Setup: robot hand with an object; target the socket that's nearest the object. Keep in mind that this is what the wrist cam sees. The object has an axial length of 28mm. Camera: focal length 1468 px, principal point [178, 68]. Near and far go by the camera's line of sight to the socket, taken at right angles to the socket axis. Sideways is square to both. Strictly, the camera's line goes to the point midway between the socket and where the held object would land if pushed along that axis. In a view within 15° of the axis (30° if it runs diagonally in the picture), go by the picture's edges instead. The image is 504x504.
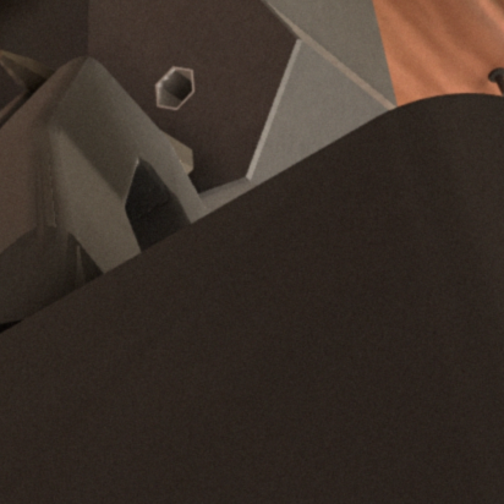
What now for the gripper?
Tilt the object's rear end 4° toward the camera, pivoting on its leading end. Shift the object 7 mm up in the image and 9 mm away from the camera. Then guide it straight in.

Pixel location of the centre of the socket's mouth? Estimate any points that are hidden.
[174, 88]

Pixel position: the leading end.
[178, 165]

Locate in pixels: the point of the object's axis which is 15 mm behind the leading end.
[87, 109]

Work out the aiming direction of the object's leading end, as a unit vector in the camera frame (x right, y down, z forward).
[0.60, 0.42, 0.68]

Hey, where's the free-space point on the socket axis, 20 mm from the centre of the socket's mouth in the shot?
[65, 14]

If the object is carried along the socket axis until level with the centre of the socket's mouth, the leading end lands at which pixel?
[193, 174]
